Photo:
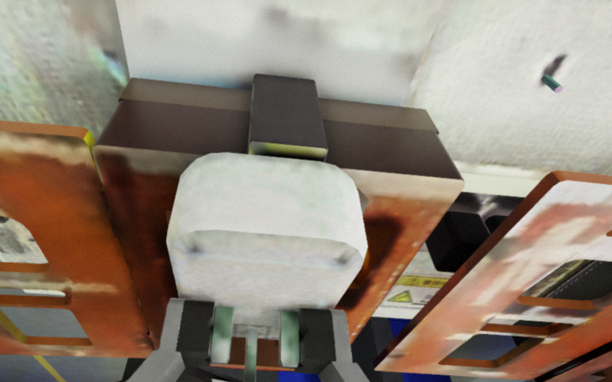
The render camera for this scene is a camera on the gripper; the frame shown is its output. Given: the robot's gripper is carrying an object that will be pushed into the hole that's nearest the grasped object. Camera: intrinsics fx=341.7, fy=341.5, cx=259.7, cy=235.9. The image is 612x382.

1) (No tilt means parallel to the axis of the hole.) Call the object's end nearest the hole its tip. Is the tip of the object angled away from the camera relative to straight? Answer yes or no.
no
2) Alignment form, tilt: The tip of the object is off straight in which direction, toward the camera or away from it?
The tip is off straight by 6° toward the camera.
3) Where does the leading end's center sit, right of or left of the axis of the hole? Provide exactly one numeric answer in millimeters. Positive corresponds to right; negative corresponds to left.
-6
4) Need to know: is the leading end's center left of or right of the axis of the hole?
left
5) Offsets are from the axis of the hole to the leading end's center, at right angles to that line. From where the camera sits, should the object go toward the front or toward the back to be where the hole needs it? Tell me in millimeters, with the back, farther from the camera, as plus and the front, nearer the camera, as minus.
+24 mm
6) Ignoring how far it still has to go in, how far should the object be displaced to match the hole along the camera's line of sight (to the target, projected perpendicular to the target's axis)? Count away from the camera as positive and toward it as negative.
+24 mm
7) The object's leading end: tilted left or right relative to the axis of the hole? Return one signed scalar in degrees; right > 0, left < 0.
1
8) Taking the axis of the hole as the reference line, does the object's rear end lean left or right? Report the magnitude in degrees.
1 deg left
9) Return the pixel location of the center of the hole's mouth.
(275, 255)
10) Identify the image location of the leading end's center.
(261, 229)
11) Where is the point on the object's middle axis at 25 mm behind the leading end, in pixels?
(258, 288)
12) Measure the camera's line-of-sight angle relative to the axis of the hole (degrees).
52
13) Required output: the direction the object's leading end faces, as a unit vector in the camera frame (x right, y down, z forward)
[0.03, -0.82, 0.57]
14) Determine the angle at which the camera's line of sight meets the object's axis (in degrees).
54
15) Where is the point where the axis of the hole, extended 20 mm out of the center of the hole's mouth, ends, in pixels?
(275, 293)
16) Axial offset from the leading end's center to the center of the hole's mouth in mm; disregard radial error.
6 mm
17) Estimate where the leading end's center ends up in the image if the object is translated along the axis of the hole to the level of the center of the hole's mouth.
(261, 218)
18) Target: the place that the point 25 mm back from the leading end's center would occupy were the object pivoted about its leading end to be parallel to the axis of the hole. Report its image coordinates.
(259, 284)
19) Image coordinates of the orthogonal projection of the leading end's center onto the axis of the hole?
(275, 266)
